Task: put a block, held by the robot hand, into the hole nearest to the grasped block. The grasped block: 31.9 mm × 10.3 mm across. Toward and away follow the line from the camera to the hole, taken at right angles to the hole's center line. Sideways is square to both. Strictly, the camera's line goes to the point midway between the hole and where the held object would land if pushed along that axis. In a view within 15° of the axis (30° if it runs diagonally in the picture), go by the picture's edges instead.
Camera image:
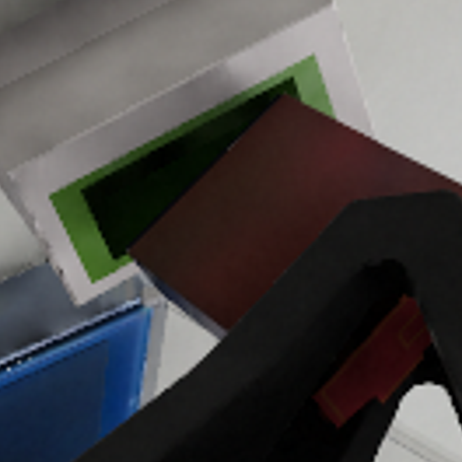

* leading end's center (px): (218, 190)
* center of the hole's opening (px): (203, 168)
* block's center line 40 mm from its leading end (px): (404, 309)
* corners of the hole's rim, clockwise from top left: (79, 189), (293, 75), (318, 148), (113, 261)
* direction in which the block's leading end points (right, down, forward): [-0.59, -0.29, 0.75]
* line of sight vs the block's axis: 41°
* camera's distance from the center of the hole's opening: 19.7 cm
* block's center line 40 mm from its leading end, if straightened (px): (353, 340)
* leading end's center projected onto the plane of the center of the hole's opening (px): (199, 168)

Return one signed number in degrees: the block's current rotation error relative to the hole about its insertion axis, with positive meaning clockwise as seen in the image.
-12

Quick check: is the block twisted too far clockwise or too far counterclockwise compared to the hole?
counterclockwise

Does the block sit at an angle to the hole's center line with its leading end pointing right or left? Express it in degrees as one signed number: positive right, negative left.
-10

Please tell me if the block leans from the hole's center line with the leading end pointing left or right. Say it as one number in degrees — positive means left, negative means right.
10

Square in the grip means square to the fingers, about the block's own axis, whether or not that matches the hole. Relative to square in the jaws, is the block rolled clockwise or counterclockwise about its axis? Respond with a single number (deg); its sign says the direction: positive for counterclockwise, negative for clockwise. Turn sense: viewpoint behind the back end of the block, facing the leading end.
11
